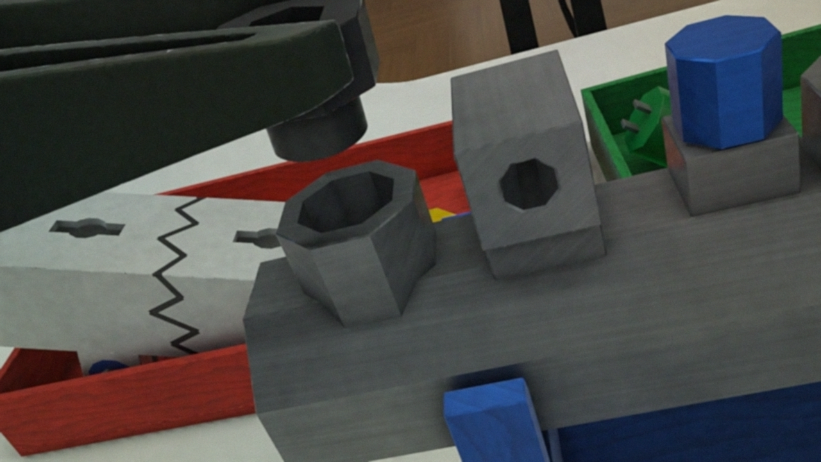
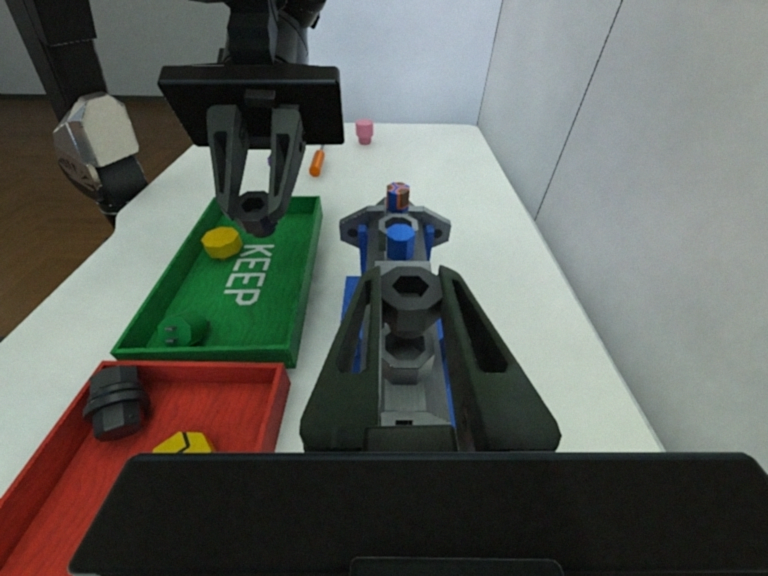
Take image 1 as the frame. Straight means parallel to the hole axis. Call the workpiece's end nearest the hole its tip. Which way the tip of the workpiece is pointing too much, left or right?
It points too much to the left.
